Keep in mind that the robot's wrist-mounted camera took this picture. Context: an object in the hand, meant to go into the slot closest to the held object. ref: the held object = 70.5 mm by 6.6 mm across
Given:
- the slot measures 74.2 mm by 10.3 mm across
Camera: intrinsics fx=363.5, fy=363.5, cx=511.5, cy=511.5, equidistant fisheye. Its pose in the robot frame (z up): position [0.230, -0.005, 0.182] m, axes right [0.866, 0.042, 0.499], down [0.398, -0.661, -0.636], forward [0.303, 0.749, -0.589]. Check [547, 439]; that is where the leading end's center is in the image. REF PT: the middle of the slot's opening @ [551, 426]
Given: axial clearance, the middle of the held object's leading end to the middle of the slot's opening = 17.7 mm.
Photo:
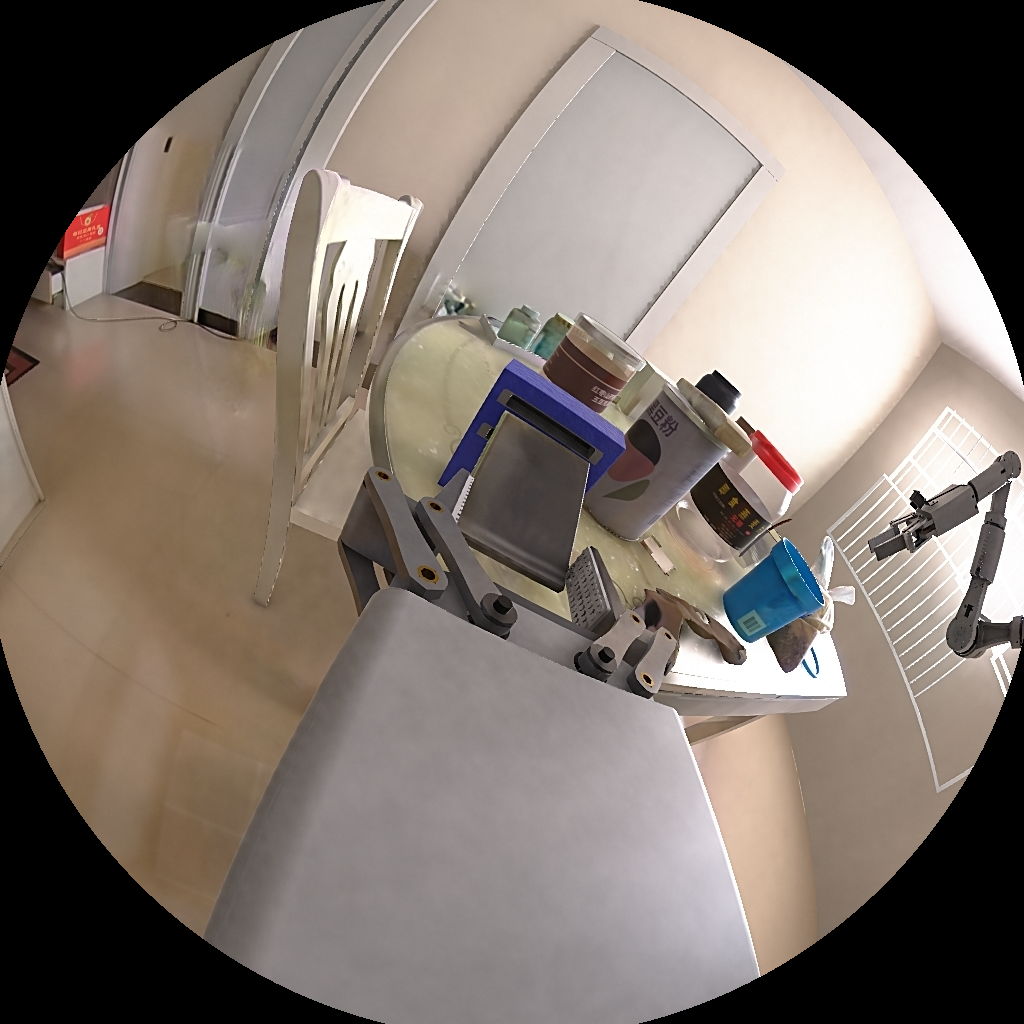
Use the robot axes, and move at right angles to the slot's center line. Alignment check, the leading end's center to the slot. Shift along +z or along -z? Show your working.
Move right ≈ 0.3 mm, along [0.93, -0.18, 0.31]
Move to the far side ≈ -2.4 mm, along [0.31, -0.06, -0.95]
z: 0.3 × 0.31 + -2.4 × -0.95 = 2.4 mm
So: +z
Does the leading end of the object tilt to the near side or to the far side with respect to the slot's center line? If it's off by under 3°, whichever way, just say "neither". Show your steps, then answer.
Leading end at [547, 439]
50 mm back along its center line: [530, 488]
If it were straight, that would be at [536, 474]
The difference has a component of 16.8 px to the far side
At about 1.45 px/mm, that's 16.8 / 1.45 = 11.6 mm
Its rear end leans asin(11.6 / 50) = 13° that way, so its leading end points to the near side
So: near side
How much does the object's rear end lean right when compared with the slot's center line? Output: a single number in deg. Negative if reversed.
-1
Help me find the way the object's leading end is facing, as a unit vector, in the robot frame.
[0.13, 0.96, 0.23]
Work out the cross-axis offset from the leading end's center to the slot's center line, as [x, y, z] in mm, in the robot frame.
[-0.4, 0.1, 2.3]
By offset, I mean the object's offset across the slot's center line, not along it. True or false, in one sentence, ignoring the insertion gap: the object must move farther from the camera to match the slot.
False, it must not move farther from the camera.
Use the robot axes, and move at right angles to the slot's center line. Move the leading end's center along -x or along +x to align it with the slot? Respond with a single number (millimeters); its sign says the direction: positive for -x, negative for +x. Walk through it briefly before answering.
Move right ≈ 0.3 mm, along [0.93, -0.18, 0.31]
Move to the far side ≈ -2.4 mm, along [0.31, -0.06, -0.95]
x: 0.3 × 0.93 + -2.4 × 0.31 = -0.5 mm
So: 0.5
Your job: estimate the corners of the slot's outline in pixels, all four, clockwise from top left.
[512, 393], [596, 449], [588, 459], [505, 404]
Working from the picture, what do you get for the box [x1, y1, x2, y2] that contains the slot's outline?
[505, 393, 596, 459]
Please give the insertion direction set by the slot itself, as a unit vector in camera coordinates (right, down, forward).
[0.21, -0.57, 0.79]
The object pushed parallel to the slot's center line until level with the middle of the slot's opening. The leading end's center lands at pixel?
[550, 429]
